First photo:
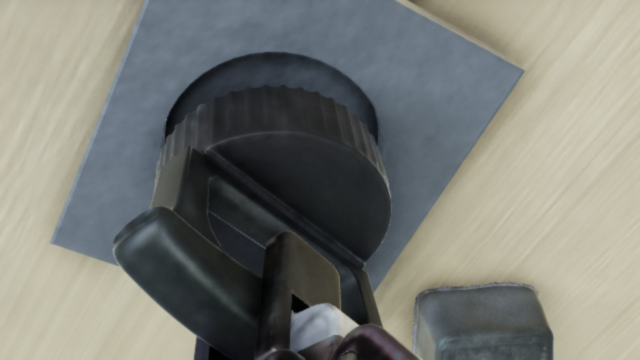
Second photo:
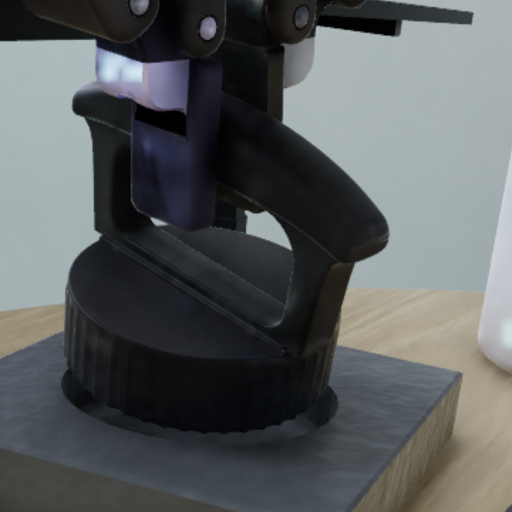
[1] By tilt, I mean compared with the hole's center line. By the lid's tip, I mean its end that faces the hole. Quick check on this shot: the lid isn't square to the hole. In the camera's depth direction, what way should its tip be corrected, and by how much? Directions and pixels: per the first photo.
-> Away from the camera, 13.4°

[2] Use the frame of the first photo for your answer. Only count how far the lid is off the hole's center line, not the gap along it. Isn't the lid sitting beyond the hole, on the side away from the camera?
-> Yes

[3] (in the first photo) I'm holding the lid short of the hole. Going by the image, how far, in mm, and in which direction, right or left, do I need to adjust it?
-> 1.5 mm, right

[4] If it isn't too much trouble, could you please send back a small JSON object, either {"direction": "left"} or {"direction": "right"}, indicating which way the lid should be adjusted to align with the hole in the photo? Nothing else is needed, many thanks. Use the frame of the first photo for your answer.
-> {"direction": "right"}

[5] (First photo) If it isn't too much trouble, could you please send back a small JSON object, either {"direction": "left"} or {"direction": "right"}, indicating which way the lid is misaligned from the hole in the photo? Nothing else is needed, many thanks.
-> {"direction": "left"}
